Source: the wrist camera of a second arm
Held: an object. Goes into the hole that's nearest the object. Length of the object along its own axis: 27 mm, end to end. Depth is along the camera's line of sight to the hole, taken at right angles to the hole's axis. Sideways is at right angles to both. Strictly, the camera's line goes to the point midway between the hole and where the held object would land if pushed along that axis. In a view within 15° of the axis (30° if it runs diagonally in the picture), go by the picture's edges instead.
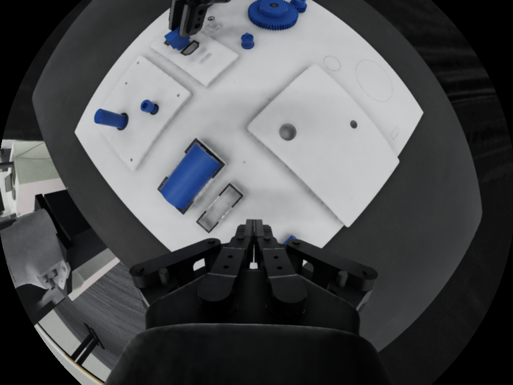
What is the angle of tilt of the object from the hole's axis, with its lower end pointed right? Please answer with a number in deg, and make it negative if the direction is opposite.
+2
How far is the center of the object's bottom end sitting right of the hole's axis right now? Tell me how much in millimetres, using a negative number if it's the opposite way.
-5.0
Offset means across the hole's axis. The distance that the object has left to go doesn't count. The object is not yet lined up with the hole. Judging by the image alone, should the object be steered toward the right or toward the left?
Toward the right
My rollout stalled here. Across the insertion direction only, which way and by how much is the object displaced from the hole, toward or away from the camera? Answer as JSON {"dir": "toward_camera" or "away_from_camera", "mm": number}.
{"dir": "away_from_camera", "mm": 3.5}
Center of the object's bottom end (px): x=183, y=45
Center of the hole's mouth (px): x=190, y=48
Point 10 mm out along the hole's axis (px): x=187, y=43
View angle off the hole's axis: 42°
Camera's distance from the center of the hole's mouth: 23.4 cm
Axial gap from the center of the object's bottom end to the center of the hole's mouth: 8.0 mm
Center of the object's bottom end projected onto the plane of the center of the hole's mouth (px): x=185, y=48
